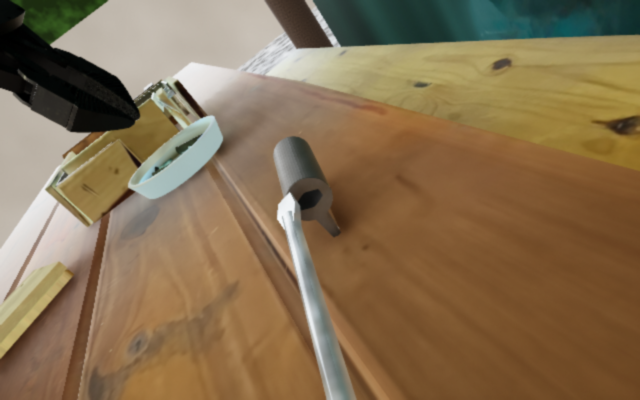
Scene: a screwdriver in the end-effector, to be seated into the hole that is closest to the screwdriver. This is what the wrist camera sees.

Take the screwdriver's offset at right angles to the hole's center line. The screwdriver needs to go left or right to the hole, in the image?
Right
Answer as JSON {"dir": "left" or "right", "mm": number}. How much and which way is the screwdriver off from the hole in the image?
{"dir": "left", "mm": 9}
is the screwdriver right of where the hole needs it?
no
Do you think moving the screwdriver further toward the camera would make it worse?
Yes
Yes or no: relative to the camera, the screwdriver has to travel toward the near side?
No
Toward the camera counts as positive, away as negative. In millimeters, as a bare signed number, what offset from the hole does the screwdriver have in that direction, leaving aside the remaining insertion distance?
4
